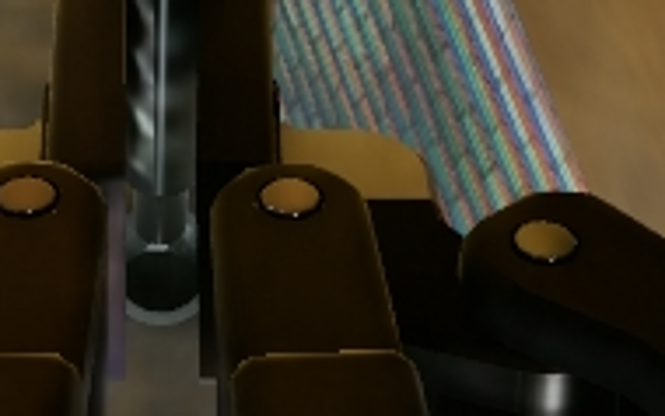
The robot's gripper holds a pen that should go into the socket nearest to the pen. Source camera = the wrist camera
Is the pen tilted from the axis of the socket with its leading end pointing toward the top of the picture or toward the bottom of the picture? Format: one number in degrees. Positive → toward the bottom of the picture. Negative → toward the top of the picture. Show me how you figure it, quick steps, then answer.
Leading end at [160, 221]
30 mm back along its center line: [163, 62]
If it were straight, that would be at [164, 160]
The difference has a component of 102.3 px toward the top of the picture
At about 9.86 px/mm, that's 102.3 / 9.86 = 10.4 mm
Its rear end leans asin(10.4 / 30) = 20° that way, so its leading end points toward the bottom of the picture
So: 20

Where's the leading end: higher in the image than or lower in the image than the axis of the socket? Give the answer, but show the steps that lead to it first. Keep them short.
Leading end at [160, 221], socket at [160, 264]
Gap along the axis ≈ 2.5 mm
Pushed straight in, it lands at [159, 226]
Its miss has a component of 37.6 px toward the top of the picture
Scale that way ≈ 9.01 px/mm
Offset = 37.6 / 9.01 = 4.2 mm
So: higher

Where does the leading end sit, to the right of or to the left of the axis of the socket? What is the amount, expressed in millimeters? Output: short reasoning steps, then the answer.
Leading end at [160, 221], socket at [160, 264]
Gap along the axis ≈ 2.5 mm
Pushed straight in, it lands at [159, 226]
Its miss has a component of 1.1 px to the left
Scale that way ≈ 8.88 px/mm
Offset = 1.1 / 8.88 = 0.1 mm
So: left, 0.1 mm

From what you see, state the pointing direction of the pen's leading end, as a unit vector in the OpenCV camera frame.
[-0.02, 0.72, 0.70]

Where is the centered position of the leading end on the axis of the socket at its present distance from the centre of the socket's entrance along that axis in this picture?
[161, 259]
